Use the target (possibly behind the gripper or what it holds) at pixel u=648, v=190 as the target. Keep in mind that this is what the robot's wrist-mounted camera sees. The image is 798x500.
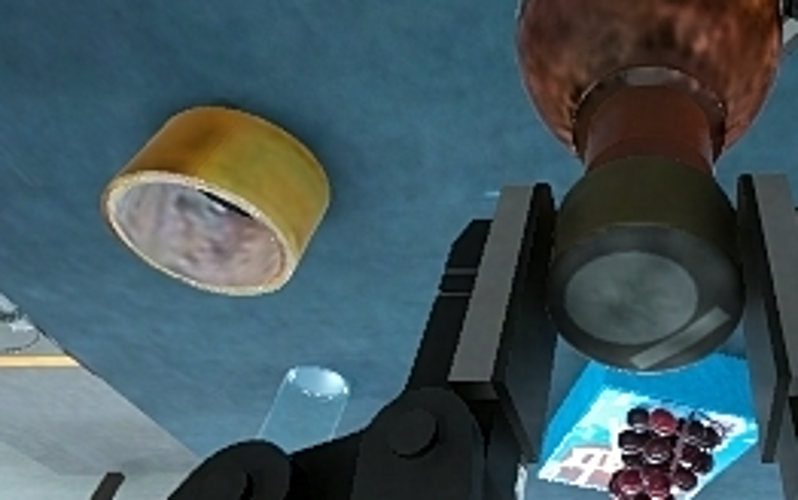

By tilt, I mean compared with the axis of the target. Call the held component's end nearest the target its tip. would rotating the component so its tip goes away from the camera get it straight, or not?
no

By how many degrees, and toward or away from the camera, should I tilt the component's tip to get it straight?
10 degrees, toward the camera.

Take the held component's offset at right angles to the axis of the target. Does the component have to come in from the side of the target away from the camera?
No
